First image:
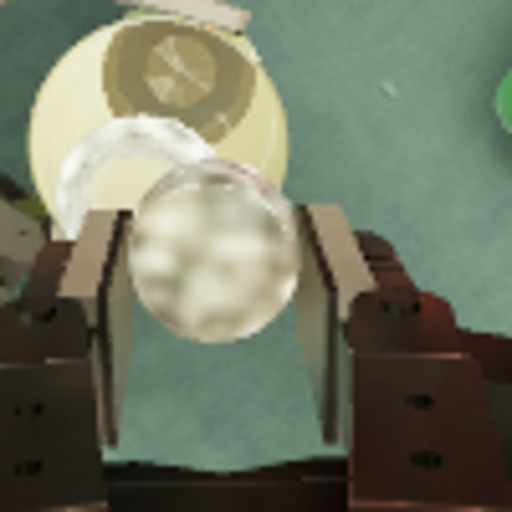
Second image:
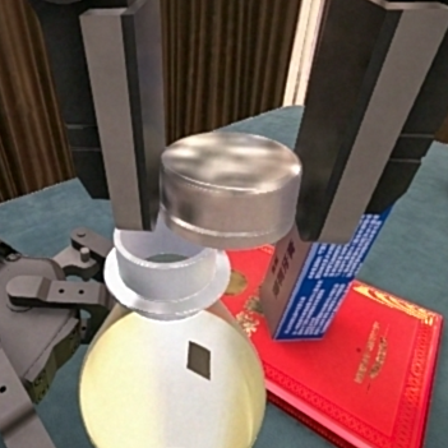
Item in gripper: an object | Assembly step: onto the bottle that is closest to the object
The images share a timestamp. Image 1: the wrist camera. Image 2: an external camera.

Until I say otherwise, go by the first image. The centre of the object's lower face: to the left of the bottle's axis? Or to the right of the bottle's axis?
right
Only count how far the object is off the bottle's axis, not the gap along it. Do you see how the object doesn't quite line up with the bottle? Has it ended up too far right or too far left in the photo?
It's ended up too far right.
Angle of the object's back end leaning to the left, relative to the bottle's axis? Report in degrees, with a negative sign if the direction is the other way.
0
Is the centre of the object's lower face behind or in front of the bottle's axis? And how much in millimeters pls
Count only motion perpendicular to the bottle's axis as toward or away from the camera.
0 mm
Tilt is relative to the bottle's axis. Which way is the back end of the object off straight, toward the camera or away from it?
Toward the camera, by 2°.
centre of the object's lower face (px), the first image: [213, 240]
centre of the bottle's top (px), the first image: [137, 215]
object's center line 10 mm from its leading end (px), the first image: [213, 257]
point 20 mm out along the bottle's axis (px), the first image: [129, 250]
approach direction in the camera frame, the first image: [0.02, -0.22, 0.98]
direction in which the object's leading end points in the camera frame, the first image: [0.02, -0.19, 0.98]
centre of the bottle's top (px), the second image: [165, 230]
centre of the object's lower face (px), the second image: [224, 208]
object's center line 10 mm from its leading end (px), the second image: [228, 166]
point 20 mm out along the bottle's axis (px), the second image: [163, 154]
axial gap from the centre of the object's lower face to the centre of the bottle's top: 9 mm
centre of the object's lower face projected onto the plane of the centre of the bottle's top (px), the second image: [221, 240]
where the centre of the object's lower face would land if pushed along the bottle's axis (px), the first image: [213, 225]
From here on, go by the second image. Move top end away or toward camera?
toward
